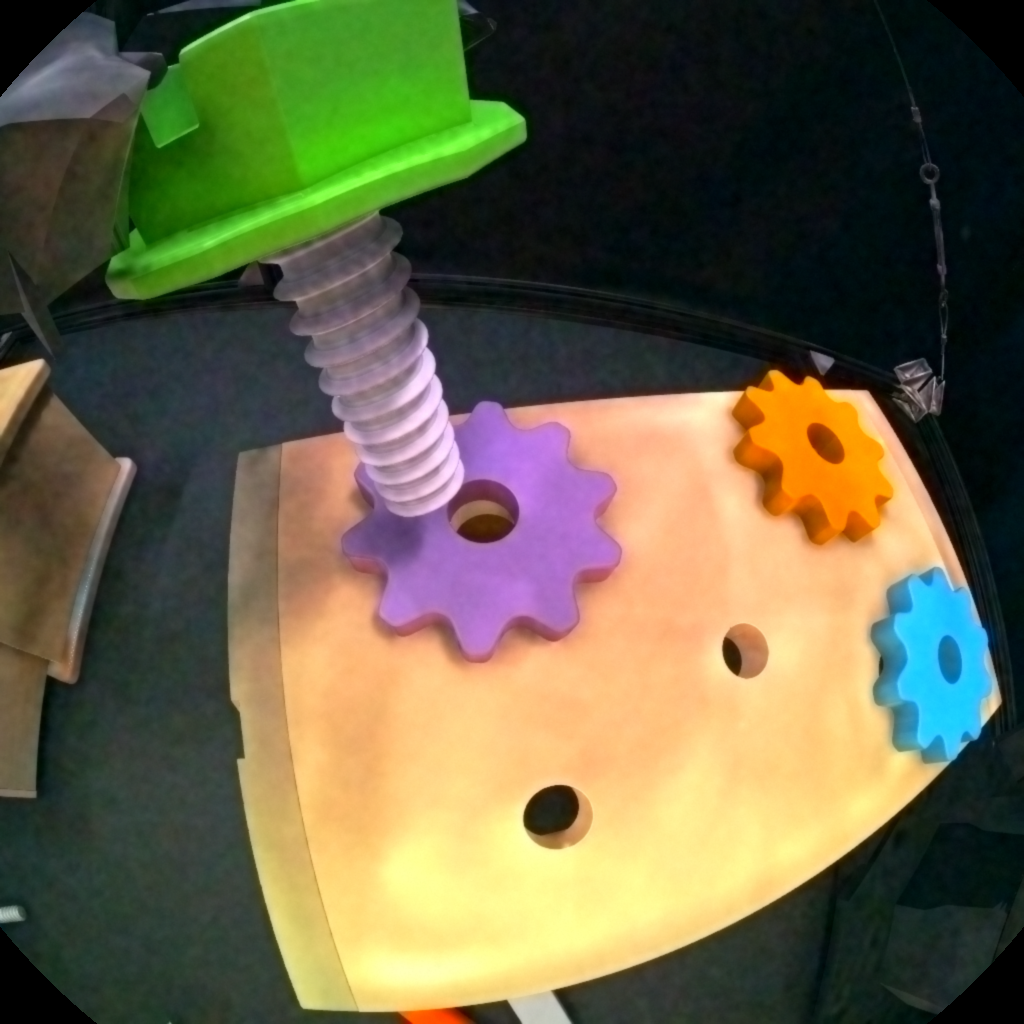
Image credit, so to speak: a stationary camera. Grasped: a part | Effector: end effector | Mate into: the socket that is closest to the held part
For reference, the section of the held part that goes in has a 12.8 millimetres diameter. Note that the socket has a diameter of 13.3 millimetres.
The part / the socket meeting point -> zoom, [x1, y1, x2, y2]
[140, 130, 740, 730]
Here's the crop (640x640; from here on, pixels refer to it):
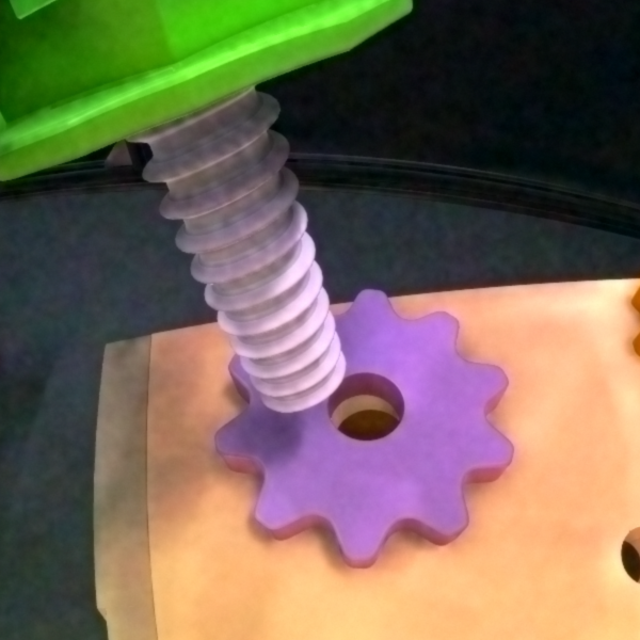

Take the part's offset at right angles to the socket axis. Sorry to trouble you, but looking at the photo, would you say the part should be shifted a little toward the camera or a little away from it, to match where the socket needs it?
away

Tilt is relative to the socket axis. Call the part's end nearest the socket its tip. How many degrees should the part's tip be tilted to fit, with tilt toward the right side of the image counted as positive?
-8°

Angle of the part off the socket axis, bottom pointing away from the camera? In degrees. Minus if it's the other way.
-4

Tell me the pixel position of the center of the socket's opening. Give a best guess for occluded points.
(366,404)

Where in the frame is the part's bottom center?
(299,385)

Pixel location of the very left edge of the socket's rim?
(327,407)

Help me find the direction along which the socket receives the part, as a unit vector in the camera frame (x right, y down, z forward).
[-0.08, 0.46, 0.88]

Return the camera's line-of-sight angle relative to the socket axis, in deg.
28

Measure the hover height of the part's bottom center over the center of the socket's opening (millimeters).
16.4

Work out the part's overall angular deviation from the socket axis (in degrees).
9
